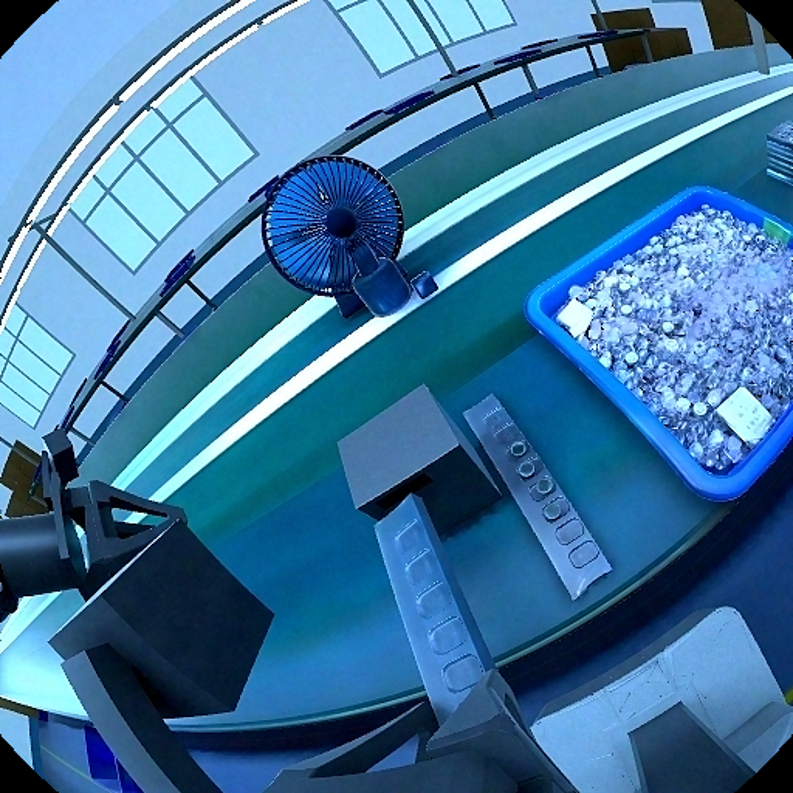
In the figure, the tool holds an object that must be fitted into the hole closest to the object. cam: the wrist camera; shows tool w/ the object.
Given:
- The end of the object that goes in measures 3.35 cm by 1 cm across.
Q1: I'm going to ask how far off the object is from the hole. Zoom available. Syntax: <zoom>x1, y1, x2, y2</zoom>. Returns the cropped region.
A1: <zoom>220, 400, 540, 720</zoom>
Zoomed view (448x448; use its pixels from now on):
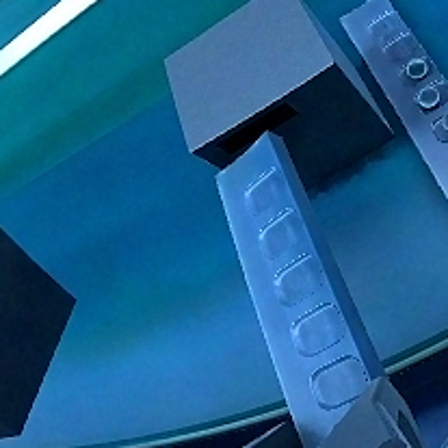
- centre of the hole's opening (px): (256, 129)
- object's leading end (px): (247, 156)
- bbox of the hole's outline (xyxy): [214, 101, 298, 154]
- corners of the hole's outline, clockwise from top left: (214, 145), (285, 101), (298, 113), (230, 154)
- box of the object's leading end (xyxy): [214, 129, 282, 181]
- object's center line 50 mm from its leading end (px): (283, 255)
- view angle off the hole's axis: 59°
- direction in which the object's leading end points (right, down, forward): [-0.26, -0.53, 0.80]
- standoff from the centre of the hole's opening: 11 mm
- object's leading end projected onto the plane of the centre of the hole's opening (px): (239, 136)
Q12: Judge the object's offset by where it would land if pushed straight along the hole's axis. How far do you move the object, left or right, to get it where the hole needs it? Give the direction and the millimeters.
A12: 8 mm right
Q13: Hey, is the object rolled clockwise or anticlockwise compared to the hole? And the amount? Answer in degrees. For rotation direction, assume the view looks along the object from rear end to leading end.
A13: anticlockwise, 13°
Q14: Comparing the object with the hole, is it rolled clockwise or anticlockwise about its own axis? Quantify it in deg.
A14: anticlockwise, 13°
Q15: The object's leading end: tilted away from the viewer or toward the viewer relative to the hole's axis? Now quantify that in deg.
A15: away, 8°
